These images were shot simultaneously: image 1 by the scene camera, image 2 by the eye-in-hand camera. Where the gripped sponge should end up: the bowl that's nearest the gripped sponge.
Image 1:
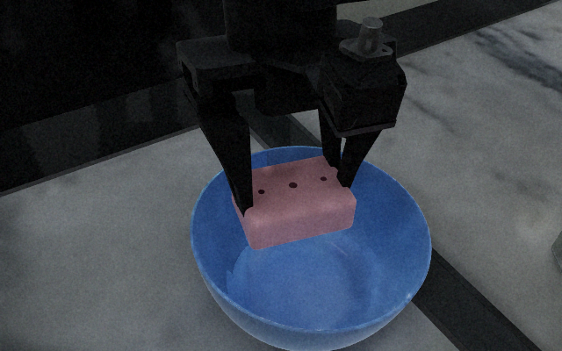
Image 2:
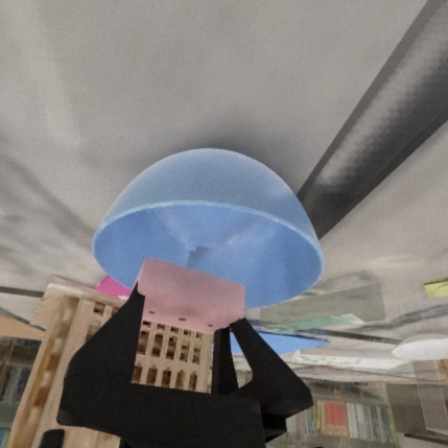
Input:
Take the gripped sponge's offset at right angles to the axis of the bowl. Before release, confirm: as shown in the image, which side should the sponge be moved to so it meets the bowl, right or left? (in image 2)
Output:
Right
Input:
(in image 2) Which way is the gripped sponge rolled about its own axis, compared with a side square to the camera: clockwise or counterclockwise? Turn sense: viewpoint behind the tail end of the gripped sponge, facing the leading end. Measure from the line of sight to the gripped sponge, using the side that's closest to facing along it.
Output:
clockwise
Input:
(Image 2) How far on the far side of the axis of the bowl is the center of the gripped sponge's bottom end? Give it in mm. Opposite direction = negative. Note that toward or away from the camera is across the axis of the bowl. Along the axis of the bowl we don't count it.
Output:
-7.5
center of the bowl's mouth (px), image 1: (311, 225)
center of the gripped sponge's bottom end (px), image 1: (290, 215)
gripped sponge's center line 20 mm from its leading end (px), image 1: (292, 190)
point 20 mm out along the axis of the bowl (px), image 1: (314, 203)
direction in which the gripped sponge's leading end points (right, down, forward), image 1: [-0.04, 0.75, 0.66]
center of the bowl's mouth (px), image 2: (204, 276)
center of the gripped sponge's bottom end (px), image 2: (186, 283)
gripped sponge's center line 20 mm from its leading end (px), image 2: (183, 312)
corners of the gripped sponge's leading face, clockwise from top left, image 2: (147, 254), (245, 282), (214, 304), (134, 284)
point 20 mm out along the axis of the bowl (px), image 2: (201, 304)
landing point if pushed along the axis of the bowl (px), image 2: (188, 270)
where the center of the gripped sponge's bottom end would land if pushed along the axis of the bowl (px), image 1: (289, 225)
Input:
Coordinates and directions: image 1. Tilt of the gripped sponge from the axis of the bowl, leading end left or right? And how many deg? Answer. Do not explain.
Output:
right, 2.4°
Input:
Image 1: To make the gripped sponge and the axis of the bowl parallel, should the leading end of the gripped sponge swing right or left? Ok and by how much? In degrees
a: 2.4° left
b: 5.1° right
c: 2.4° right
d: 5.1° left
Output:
a
